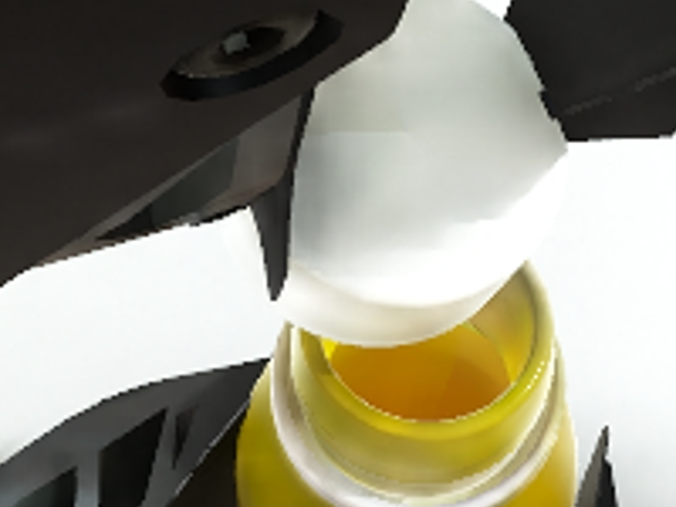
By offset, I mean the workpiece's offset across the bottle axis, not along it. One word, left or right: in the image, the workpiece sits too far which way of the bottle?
left
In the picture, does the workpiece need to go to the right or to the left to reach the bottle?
It needs to go to the right.
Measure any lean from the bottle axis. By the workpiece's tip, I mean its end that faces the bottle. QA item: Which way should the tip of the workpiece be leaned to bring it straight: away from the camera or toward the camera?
The tip should be leaned 14° toward the camera.
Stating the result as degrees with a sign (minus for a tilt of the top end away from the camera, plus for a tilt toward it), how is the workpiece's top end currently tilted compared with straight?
+14°
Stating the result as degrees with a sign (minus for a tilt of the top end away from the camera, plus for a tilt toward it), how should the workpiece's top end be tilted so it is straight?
-14°
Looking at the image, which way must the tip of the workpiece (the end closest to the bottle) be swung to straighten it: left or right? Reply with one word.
right
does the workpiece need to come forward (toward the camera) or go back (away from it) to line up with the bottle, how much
forward, 8 mm
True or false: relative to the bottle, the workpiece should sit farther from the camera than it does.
False
